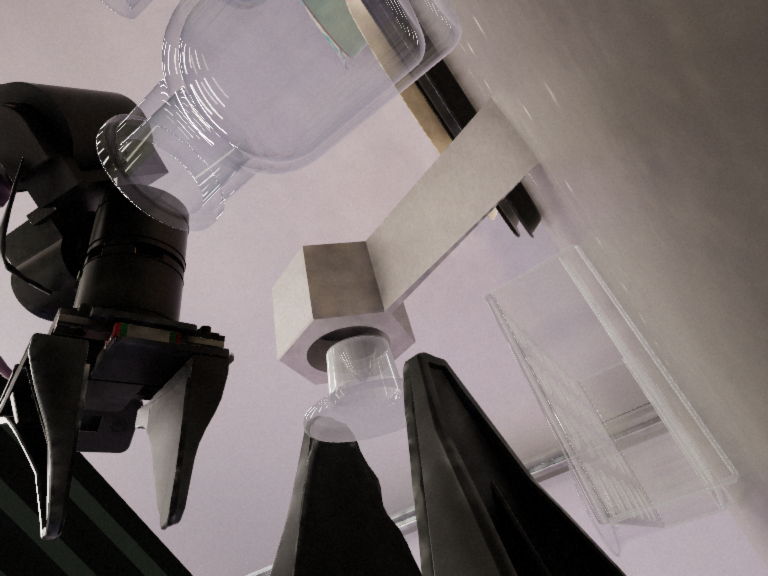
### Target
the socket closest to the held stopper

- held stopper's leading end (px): (357, 350)
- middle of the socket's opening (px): (349, 351)
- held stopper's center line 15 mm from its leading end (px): (367, 395)
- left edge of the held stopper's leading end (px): (326, 357)
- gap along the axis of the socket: 3.1 mm
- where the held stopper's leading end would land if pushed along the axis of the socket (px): (355, 342)
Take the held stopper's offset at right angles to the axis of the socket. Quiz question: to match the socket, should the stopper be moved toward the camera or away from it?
Away from it
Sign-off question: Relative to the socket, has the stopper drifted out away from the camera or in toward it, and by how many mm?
In toward the camera, 4.2 mm
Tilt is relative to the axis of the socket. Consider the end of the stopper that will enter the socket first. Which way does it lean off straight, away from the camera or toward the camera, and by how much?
Toward the camera, 5°
